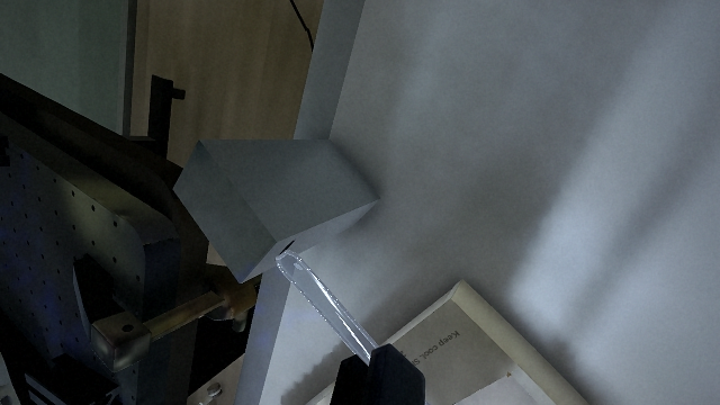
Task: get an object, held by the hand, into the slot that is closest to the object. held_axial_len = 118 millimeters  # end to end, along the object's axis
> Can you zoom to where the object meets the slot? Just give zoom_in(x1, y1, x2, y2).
zoom_in(220, 210, 360, 350)
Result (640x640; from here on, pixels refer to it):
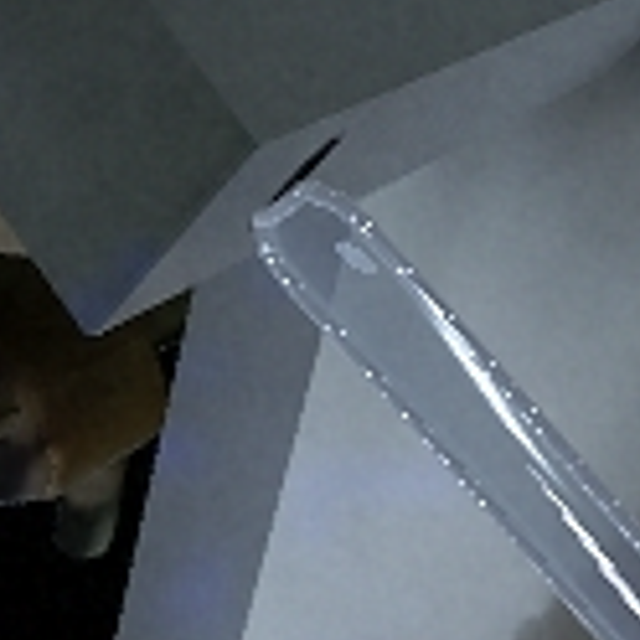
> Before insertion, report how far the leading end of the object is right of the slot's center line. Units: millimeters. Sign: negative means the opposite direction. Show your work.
Leading end at (274, 200), slot at (294, 182)
Gap along the axis ≈ 1.4 mm
Pushed straight in, it lands at (263, 184)
Its miss has a component of 26.1 px left
Scale that way ≈ 13.86 px/mm
Offset = 26.1 / 13.86 = 1.9 mm
Answer: -1.9
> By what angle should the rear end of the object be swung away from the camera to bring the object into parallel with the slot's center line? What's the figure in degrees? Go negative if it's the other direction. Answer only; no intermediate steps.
-19
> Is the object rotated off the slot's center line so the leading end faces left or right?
Left
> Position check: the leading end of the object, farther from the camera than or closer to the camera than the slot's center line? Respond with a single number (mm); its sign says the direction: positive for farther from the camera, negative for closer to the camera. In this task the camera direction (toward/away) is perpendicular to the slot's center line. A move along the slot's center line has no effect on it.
-5.9
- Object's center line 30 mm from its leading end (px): (535, 490)
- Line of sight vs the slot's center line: 78°
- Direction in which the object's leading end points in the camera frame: [-0.62, -0.77, -0.16]
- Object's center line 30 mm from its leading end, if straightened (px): (530, 538)
